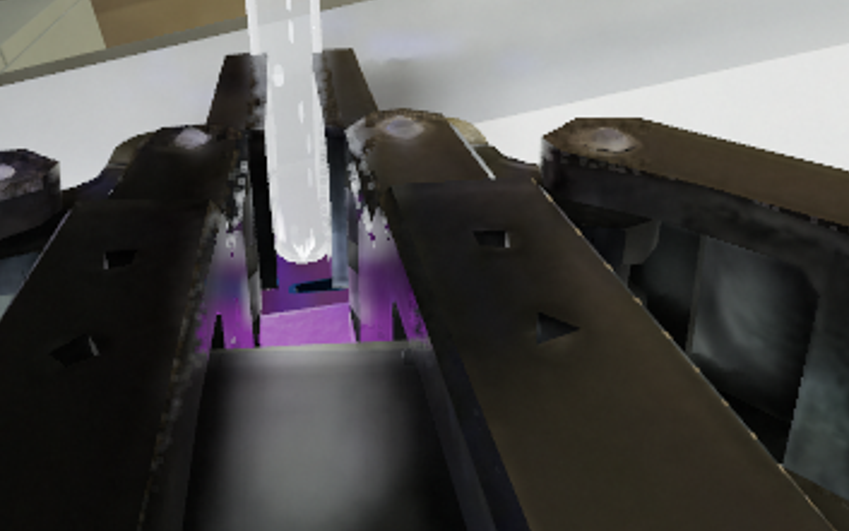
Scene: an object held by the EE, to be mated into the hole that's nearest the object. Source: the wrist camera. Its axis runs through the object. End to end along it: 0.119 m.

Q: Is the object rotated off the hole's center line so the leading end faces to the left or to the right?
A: left
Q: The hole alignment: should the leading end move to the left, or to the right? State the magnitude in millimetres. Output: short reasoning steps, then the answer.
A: Leading end at [304, 260], hole at [326, 285]
Gap along the axis ≈ 5.3 mm
Pushed straight in, it lands at [308, 282]
Its miss has a component of 16.5 px to the left
Scale that way ≈ 5.12 px/mm
Offset = 16.5 / 5.12 = 3.2 mm
Answer: 3.2 mm right
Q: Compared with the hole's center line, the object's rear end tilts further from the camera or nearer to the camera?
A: nearer
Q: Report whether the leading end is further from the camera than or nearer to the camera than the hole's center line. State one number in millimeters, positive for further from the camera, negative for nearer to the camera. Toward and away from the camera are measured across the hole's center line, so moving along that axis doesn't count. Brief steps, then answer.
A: Leading end at [304, 260], hole at [326, 285]
Gap along the axis ≈ 5.3 mm
Pushed straight in, it lands at [308, 282]
Its miss has a component of 5.9 px further from the camera
Scale that way ≈ 3.0 px/mm
Offset = 5.9 / 3.0 = 2.0 mm
Answer: 2.0
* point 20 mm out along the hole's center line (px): [308, 195]
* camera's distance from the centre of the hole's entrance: 14.7 cm
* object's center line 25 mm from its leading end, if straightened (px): [281, 144]
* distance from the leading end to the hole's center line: 3.8 mm
